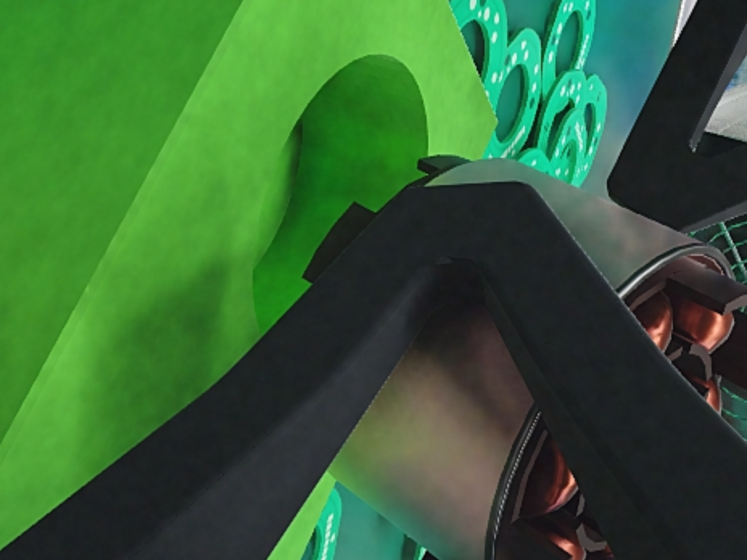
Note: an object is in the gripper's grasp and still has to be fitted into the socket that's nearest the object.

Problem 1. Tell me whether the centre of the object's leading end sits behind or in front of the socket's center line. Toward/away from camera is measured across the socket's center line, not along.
In front
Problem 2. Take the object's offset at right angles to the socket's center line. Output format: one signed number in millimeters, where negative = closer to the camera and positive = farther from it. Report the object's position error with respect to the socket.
-11.2
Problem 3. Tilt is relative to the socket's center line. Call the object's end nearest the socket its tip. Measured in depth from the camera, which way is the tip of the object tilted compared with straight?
Away from the camera
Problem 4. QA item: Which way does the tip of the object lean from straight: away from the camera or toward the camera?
The tip leans 12° away from the camera.
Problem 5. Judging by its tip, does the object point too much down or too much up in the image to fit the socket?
up
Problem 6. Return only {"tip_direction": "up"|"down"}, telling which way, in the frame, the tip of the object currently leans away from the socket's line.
{"tip_direction": "up"}
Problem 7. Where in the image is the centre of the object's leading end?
(403, 303)
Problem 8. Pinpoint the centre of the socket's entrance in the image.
(350, 215)
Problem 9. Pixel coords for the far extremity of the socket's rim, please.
(411, 239)
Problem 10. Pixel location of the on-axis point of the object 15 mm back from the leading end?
(491, 356)
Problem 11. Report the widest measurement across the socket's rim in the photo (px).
325 px
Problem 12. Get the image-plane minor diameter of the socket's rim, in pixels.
153 px
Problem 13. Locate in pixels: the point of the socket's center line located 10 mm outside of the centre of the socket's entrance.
(410, 234)
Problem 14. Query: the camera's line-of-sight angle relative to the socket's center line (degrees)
62°
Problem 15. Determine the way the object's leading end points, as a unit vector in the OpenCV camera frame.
[-0.71, -0.39, 0.58]
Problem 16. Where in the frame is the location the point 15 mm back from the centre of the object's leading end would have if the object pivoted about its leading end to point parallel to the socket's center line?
(509, 340)
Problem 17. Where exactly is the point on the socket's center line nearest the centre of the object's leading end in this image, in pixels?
(455, 248)
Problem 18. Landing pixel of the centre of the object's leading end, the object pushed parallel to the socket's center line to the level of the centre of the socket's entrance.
(293, 265)
